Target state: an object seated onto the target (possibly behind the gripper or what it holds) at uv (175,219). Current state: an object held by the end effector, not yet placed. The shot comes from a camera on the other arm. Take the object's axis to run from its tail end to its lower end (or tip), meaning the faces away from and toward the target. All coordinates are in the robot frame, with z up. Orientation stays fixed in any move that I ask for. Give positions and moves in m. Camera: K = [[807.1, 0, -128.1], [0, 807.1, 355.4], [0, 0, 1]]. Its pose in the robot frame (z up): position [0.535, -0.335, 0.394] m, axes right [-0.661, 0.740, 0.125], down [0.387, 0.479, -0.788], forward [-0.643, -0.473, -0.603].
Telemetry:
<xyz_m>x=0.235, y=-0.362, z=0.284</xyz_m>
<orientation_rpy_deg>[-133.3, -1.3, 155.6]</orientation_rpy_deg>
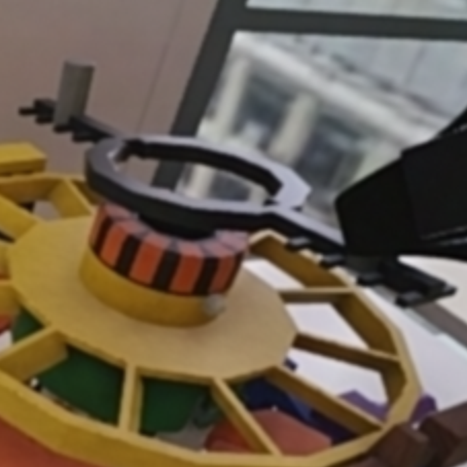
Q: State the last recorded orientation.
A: [-133.3, -1.3, 155.6]
